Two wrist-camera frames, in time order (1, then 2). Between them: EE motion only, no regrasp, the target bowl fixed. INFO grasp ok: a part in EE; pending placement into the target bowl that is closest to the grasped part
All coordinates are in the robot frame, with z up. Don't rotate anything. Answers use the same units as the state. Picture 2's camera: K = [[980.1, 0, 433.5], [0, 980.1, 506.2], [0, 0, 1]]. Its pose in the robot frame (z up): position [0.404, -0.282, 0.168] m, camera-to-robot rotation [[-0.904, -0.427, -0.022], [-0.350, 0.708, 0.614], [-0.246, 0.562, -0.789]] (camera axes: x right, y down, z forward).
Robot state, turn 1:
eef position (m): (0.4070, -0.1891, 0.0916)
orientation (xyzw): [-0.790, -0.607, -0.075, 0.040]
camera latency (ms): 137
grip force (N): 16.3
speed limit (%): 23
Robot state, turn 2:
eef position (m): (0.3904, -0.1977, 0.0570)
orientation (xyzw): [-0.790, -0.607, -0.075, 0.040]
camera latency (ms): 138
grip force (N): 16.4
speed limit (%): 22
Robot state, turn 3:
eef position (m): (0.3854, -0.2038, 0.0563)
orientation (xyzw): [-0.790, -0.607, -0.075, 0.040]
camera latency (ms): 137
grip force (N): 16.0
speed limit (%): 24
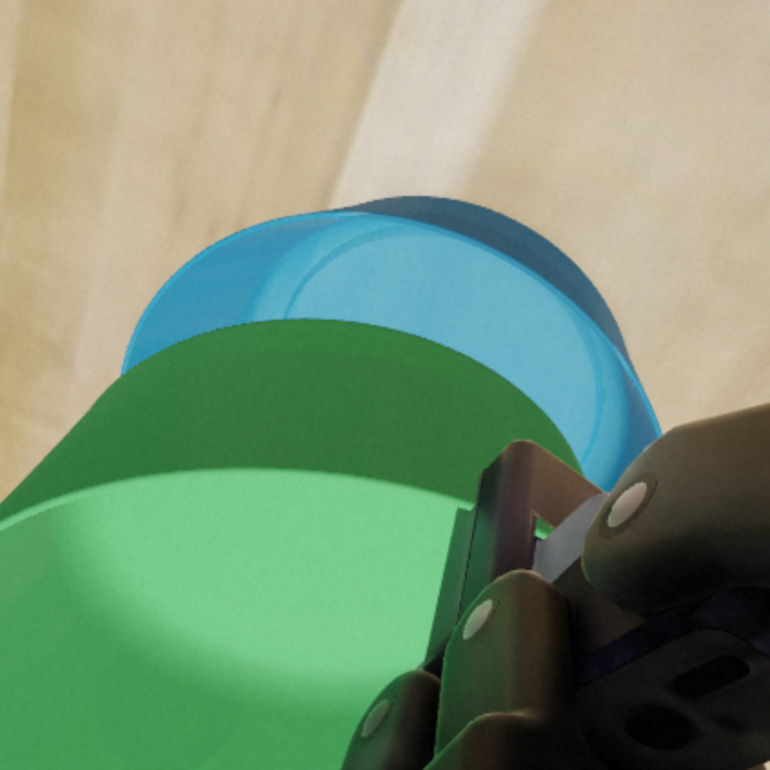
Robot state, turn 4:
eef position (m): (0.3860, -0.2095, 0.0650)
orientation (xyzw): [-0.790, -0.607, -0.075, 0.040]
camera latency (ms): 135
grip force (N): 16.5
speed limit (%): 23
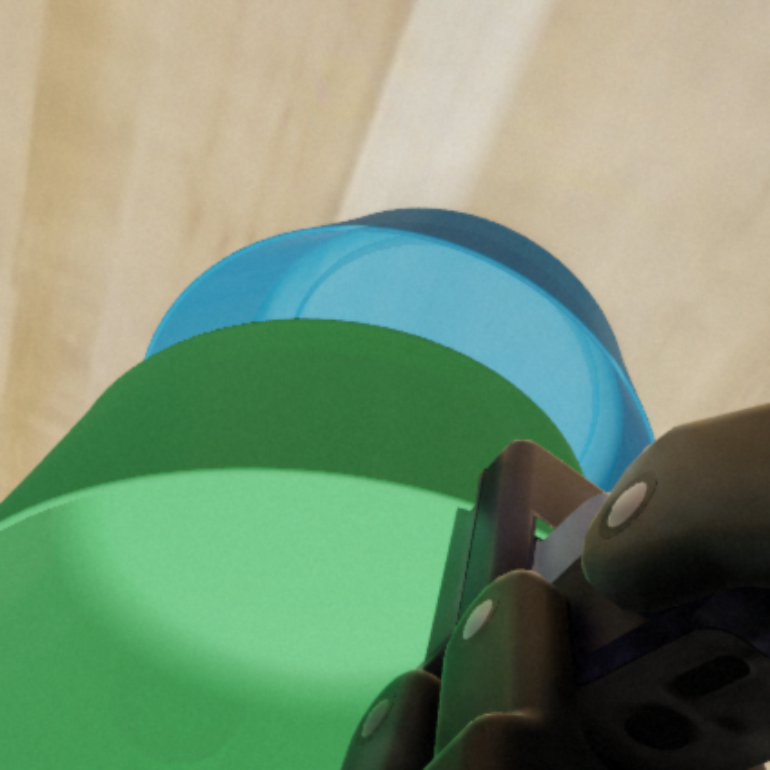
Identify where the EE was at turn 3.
(0.3854, -0.2038, 0.0563)
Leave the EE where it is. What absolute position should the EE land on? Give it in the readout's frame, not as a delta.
(0.3860, -0.2095, 0.0650)
